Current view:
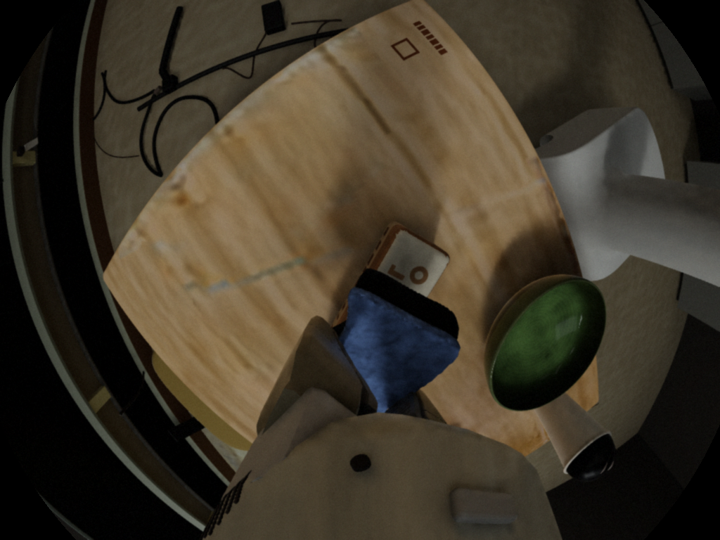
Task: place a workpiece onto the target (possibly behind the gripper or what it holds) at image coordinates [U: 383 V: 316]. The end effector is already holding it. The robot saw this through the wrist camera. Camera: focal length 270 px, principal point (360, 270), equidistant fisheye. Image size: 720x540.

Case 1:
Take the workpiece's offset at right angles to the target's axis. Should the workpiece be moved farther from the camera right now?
Yes

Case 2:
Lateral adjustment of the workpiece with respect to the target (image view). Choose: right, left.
Right

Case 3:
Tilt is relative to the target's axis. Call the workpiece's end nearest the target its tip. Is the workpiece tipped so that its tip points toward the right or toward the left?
Its tip points toward the right.

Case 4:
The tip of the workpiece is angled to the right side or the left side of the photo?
It is angled to the right side.

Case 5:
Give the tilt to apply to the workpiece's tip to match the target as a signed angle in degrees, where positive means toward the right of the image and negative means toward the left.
-16.5°
